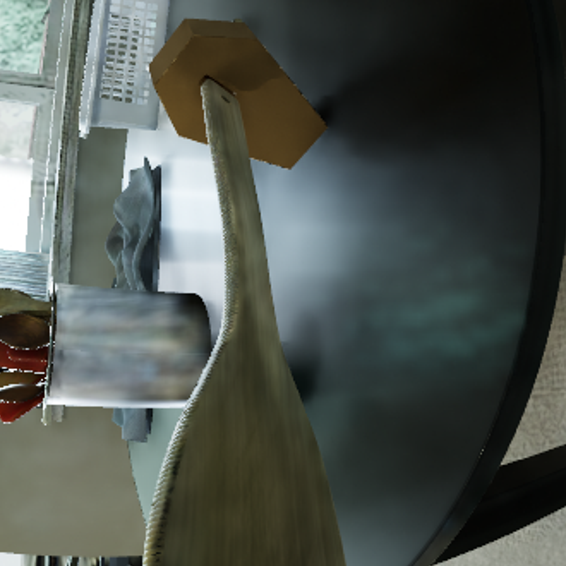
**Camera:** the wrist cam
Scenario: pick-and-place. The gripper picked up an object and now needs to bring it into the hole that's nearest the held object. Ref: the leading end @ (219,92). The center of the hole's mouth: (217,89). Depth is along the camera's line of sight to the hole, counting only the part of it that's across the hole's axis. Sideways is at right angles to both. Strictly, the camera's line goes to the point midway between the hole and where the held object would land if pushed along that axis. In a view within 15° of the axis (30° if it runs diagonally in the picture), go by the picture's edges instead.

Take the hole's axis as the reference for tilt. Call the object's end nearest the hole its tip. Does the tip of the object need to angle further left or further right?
Further left
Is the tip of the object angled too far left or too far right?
Too far right
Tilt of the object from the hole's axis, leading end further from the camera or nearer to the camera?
further
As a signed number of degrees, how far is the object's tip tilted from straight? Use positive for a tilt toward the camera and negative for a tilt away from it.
-8°
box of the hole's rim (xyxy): [196, 73, 237, 104]
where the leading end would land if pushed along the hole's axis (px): (216,86)
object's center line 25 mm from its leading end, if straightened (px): (229,112)
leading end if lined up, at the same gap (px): (220,95)
